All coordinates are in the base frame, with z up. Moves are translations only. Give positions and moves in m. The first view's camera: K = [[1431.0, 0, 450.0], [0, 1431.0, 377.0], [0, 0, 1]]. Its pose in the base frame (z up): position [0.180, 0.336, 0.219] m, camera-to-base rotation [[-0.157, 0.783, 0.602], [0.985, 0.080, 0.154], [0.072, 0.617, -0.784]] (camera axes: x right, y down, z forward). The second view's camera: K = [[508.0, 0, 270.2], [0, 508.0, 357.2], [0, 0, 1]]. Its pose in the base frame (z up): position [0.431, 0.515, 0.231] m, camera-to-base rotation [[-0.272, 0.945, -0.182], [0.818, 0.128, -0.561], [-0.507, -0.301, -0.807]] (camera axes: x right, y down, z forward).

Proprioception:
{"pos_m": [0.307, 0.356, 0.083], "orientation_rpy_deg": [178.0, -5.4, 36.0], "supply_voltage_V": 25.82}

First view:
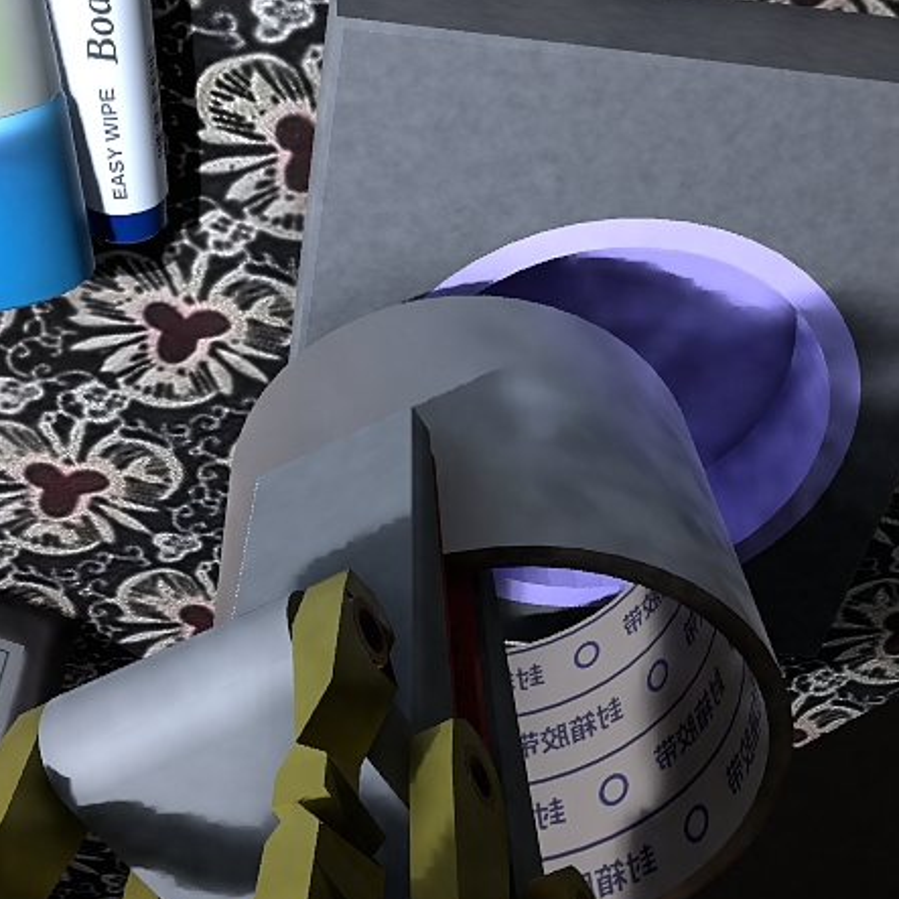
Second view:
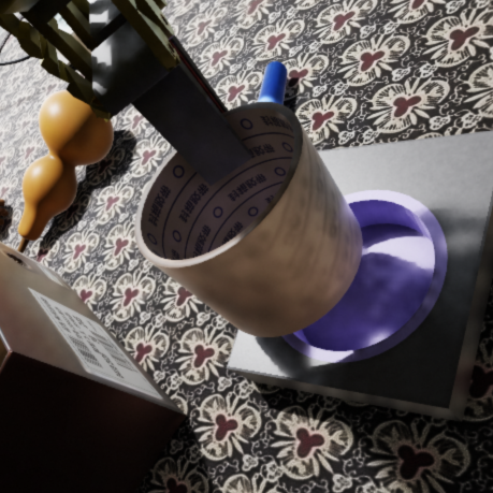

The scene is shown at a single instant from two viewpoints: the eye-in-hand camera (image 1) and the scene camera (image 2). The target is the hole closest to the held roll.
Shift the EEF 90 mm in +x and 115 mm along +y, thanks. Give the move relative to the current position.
[0.090, 0.115, 0.000]
